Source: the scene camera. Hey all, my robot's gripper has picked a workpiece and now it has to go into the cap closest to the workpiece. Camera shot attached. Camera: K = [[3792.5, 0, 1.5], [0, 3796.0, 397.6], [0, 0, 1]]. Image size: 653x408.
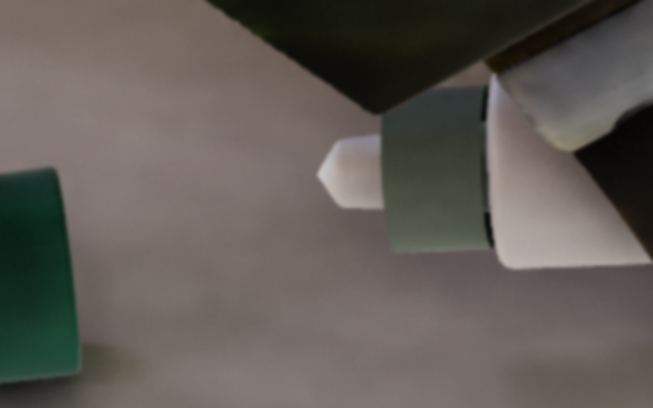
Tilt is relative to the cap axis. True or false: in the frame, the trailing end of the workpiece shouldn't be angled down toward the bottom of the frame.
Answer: True

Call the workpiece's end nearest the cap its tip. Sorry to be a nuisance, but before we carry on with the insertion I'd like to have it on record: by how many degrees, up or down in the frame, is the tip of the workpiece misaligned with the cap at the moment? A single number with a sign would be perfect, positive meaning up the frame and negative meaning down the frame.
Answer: +5°

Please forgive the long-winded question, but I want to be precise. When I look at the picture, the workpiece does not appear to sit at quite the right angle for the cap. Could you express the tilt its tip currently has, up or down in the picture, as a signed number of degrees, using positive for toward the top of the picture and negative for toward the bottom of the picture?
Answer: +5°

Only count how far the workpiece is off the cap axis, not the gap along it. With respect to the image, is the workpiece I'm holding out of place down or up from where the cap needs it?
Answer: up

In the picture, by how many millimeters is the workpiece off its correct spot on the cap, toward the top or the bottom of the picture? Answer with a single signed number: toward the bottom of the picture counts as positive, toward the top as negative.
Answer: -6 mm

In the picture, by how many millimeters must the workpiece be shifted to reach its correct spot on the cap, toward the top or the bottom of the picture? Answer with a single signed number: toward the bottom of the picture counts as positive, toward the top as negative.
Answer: +6 mm

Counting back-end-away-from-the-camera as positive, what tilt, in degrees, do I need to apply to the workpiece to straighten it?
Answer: 14 degrees

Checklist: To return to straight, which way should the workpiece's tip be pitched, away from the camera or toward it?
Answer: The tip should be pitched 14° toward the camera.

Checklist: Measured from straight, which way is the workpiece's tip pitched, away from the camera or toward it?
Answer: The tip is pitched 14° away from the camera.
